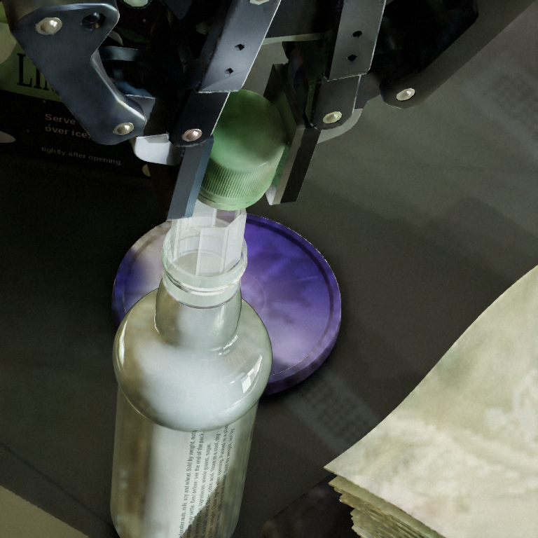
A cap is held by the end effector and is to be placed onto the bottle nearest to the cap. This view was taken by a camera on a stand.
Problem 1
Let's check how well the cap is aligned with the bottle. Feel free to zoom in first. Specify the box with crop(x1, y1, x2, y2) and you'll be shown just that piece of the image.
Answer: crop(100, 70, 300, 270)
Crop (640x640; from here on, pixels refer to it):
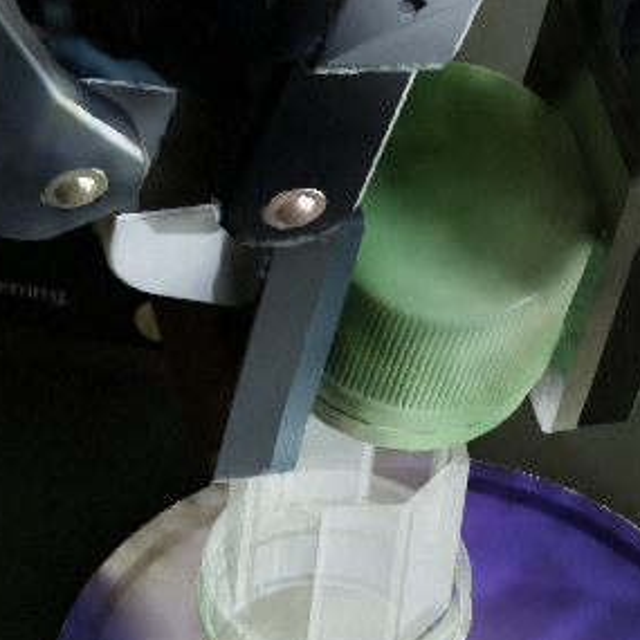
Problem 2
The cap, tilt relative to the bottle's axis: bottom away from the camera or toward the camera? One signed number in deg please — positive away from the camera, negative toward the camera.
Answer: 13
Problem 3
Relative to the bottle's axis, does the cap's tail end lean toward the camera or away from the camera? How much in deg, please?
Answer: Toward, 13°
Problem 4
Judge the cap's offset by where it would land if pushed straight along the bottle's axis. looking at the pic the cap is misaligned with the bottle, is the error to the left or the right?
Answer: to the right
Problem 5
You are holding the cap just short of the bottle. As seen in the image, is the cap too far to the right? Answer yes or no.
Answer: Yes
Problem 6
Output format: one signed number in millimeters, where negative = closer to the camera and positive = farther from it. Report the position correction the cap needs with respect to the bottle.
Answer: -2
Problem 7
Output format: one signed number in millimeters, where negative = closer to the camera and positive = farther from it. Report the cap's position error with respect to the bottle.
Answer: 2
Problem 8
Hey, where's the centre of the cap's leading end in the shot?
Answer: (399, 322)
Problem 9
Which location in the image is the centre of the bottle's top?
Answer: (352, 434)
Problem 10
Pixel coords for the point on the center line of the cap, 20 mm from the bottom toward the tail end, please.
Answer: (445, 201)
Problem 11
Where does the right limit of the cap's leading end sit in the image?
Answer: (543, 349)
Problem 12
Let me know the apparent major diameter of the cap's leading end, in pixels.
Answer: 295 px
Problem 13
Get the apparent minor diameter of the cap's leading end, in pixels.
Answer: 250 px
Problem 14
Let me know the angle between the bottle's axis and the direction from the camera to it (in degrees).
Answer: 42°
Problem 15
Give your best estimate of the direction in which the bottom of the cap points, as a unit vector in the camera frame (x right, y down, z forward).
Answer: [-0.21, 0.44, 0.87]
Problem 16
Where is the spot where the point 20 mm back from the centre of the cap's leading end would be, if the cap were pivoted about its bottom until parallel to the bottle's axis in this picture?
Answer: (420, 154)
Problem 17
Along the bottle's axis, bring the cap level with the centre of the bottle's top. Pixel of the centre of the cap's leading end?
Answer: (386, 424)
